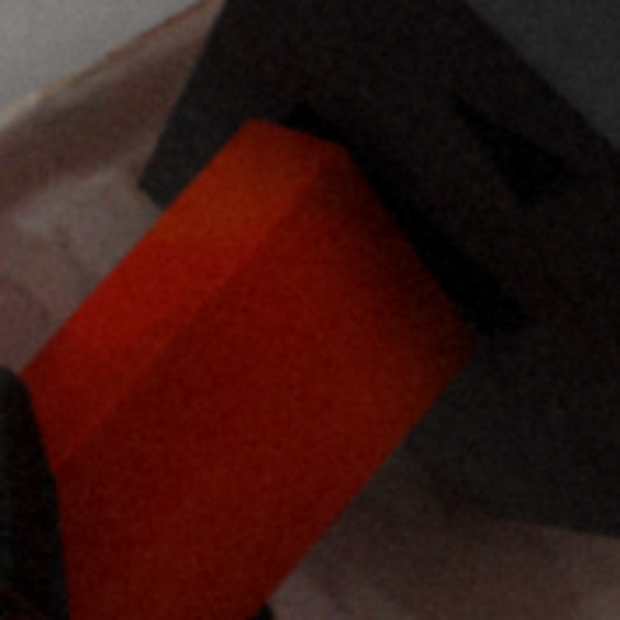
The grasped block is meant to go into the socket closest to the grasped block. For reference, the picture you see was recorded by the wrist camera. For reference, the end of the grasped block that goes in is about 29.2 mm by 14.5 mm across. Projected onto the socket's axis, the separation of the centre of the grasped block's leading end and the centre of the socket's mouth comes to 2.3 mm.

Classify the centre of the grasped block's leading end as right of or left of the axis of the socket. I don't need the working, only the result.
left
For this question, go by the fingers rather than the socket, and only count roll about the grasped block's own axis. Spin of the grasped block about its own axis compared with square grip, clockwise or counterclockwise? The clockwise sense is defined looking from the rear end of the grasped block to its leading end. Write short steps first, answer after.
Across its leading end, its midline runs from (294, 126) to (438, 324)
Square in the fingers, that would run from (278, 122) to (456, 330)
So it's rolled about 11° clockwise
Answer: clockwise
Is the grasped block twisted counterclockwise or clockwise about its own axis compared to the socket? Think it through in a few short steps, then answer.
Across its leading end, its midline runs from (294, 126) to (438, 324)
Matched to the socket, that would run from (259, 128) to (481, 333)
So it's rolled about 33° clockwise
Answer: clockwise
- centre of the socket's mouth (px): (399, 225)
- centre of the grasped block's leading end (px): (371, 231)
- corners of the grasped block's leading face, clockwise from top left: (250, 112), (343, 142), (487, 346), (393, 303)
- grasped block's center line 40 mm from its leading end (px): (91, 550)
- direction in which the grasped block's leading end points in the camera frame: [0.65, -0.74, 0.13]
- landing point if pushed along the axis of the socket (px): (387, 214)
